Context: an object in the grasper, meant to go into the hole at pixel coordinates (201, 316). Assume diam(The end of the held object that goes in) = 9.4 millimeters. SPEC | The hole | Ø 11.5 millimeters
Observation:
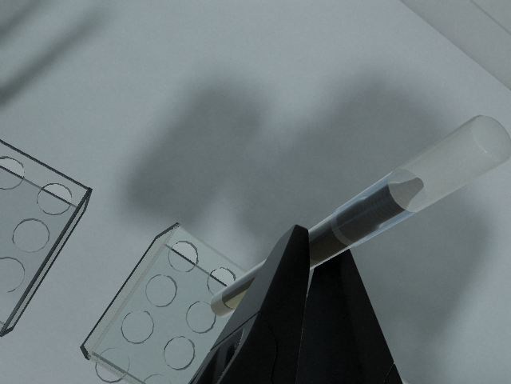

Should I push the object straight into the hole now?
No. Swing the object's rear end 13° down in the image and 5° toward the camera, pivoting on its leading end. Shift the object 4.5 mm down in the image and 5.9 mm toward the camera. Then slide it straight in.
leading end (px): (220, 305)
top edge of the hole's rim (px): (202, 301)
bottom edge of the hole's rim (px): (200, 332)
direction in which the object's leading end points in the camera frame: [-0.42, 0.41, 0.81]
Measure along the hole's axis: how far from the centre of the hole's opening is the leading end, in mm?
Can't tell exactly when looking along the axis: roughly 2 to 23 mm. A side view would settle it.
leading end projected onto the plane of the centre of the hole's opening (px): (216, 305)
